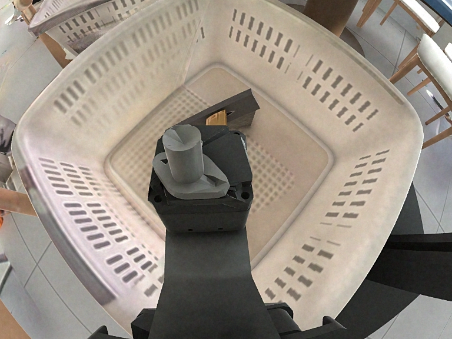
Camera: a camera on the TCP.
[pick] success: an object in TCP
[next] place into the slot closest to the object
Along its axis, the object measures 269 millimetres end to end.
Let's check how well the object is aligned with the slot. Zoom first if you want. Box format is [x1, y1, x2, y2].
[170, 50, 270, 150]
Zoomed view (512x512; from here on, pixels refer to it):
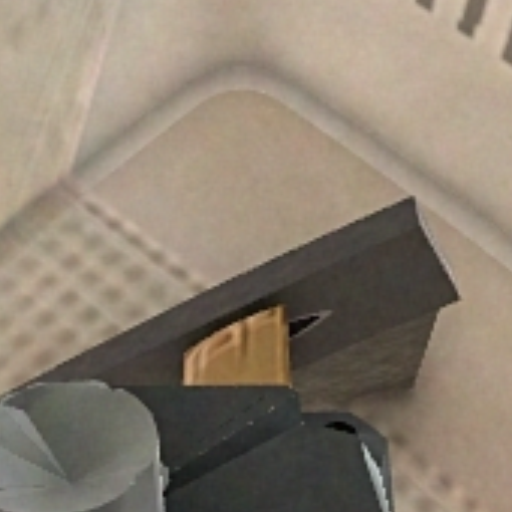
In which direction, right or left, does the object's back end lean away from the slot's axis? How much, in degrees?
0°
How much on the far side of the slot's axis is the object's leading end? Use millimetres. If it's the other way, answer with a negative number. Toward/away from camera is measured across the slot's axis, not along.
-6
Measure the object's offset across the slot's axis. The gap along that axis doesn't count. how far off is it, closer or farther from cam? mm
closer, 6 mm
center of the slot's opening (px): (267, 339)
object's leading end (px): (234, 328)
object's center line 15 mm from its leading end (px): (234, 360)
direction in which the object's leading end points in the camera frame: [-0.03, -0.77, 0.64]
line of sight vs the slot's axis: 38°
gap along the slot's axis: 3 mm
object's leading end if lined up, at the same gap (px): (267, 345)
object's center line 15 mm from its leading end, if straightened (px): (233, 362)
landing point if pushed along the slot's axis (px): (234, 322)
